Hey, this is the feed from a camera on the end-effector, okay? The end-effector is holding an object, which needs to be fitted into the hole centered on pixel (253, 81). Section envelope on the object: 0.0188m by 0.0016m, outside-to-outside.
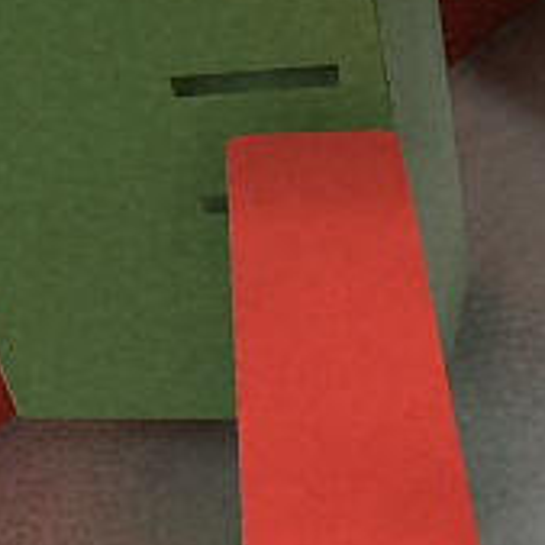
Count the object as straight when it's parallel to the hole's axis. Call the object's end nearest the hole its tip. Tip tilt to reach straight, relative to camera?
6° toward the camera.

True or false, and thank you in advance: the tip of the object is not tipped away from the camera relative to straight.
False

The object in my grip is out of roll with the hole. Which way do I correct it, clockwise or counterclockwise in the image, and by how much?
Counterclockwise, by 11°.

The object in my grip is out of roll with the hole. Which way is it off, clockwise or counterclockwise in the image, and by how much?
Clockwise, by 11°.

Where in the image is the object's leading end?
(311, 139)

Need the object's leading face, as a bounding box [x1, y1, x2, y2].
[227, 129, 396, 148]

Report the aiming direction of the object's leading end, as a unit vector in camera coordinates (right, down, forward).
[-0.02, -0.73, 0.68]

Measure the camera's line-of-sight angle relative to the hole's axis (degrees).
33°

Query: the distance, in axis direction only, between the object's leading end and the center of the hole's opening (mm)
7.7 mm

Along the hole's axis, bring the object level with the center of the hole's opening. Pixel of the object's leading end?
(325, 101)

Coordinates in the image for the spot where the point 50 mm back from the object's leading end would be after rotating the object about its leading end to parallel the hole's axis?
(195, 452)

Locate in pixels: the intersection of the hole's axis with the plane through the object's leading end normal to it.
(237, 118)
